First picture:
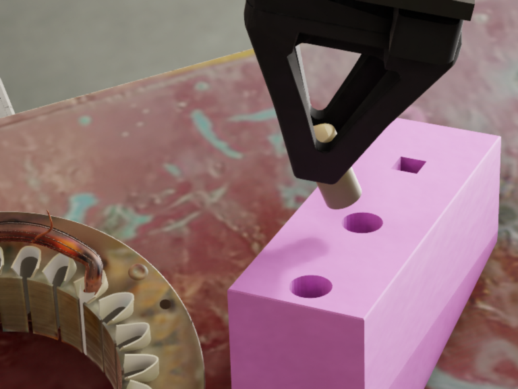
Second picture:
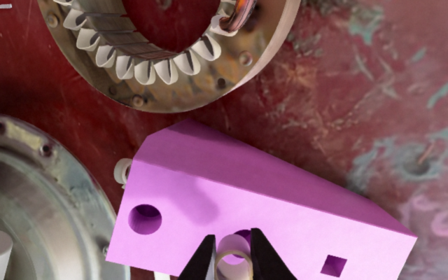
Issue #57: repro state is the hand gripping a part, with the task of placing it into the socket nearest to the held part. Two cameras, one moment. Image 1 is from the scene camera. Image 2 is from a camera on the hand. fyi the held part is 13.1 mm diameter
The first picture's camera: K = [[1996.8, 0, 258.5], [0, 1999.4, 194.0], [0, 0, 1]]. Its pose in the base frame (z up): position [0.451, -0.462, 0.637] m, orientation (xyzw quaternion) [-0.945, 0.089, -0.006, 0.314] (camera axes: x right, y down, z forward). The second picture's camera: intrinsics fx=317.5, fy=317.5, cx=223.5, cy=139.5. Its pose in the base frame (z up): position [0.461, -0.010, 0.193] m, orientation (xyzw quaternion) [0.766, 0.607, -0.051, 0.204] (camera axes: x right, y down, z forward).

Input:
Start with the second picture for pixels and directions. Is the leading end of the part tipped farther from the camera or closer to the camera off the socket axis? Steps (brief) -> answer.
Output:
If it were straight, the part would be seen about 34° from end-on
It's seen about 14° from end-on
Its back end leans 34 - 14 = 20° closer to the camera, so its leading end points farther from the camera
Answer: farther

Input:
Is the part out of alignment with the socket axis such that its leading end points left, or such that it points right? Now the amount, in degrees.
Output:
right, 2°

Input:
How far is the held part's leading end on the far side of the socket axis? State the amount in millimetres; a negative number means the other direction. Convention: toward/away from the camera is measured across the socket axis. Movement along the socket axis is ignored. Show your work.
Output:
The second picture: leading end at (233,250), socket at (244,244)
The first picture: leading end at (344,197), socket at (362,222)
Let g be the gap along the axis, d the offset away from the second picture's camera, and s the offset to the right in the second picture
s ≈ -4.9 mm
In the second picture it looks 1.3 mm out along the axis: 0.54 g + 0.84 d + 0.03 s = 1.3
In the first picture it looks 8.7 mm out along the axis: 0.86 g + 0.07 d + 0.5 s = 8.7
Solving: g = 13.5 mm, d = -7.0 mm
Answer: -7.0
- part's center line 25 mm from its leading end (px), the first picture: (318,140)
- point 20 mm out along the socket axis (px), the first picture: (361,172)
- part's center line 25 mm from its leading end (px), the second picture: (233,270)
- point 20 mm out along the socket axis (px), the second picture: (251,272)
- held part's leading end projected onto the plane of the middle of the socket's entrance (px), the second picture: (230,233)
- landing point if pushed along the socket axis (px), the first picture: (344,231)

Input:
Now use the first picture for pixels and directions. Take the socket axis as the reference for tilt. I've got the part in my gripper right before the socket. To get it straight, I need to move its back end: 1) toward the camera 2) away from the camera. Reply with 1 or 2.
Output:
2

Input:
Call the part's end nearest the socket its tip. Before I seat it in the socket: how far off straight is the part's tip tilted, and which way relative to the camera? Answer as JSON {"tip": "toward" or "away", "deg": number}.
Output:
{"tip": "away", "deg": 5}
